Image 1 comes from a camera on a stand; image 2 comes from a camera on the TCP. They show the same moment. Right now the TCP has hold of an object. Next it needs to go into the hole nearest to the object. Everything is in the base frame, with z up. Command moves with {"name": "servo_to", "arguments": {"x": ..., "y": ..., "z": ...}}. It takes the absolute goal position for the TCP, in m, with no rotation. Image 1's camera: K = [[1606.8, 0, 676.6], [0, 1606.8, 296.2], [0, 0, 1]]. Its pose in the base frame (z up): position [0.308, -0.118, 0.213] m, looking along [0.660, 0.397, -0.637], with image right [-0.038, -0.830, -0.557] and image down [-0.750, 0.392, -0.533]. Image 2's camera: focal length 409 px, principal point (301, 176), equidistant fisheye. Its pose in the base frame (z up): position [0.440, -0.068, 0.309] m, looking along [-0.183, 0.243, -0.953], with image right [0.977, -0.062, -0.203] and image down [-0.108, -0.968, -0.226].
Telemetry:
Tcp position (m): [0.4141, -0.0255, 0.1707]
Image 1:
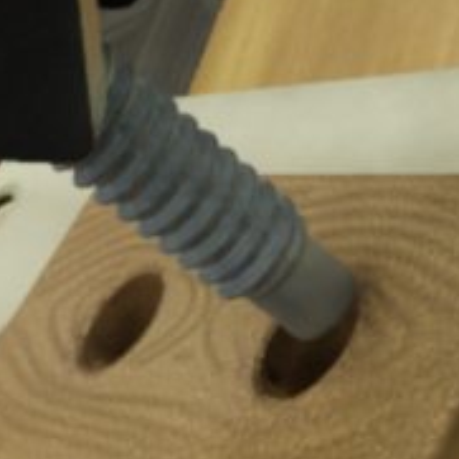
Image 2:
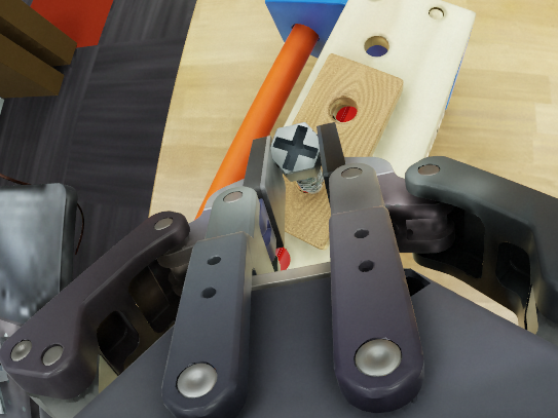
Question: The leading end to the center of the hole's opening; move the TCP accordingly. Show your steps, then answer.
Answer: Now at [0.4141, -0.0255, 0.1707]
Move by [-0.0018, 0.0035, -0.0007]
x: 0.4141 - 0.0018 = 0.4123
y: -0.0255 + 0.0035 = -0.0220
z: 0.1707 - 0.0007 = 0.1700
Answer: {"name": "servo_to", "arguments": {"x": 0.4123, "y": -0.0220, "z": 0.1700}}
